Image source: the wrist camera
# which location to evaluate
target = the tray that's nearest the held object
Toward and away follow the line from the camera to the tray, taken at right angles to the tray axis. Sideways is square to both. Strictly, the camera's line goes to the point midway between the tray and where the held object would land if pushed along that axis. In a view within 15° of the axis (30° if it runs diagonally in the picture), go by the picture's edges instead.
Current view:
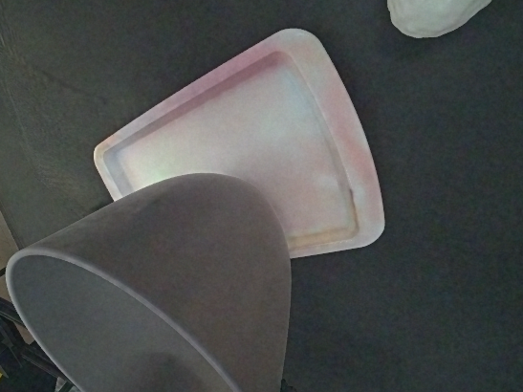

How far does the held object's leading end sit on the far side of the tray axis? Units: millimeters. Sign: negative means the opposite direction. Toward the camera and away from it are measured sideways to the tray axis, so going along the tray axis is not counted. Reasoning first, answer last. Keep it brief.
Leading end at (230, 218), tray at (211, 189)
Gap along the axis ≈ 4.1 mm
Pushed straight in, it lands at (232, 216)
Its miss has a component of 6.7 px to the far side
Scale that way ≈ 0.97 px/mm
Offset = 6.7 / 0.97 = 6.9 mm
Answer: 6.9

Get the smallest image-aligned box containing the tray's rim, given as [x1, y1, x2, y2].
[96, 38, 370, 268]

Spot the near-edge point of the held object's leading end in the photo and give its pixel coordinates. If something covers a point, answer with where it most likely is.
(258, 188)

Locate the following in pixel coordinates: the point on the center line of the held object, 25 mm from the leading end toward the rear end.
(215, 238)

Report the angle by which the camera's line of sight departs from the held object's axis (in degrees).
43

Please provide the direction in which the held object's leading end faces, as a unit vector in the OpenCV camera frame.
[0.37, -0.38, 0.85]

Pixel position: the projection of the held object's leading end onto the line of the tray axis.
(208, 192)
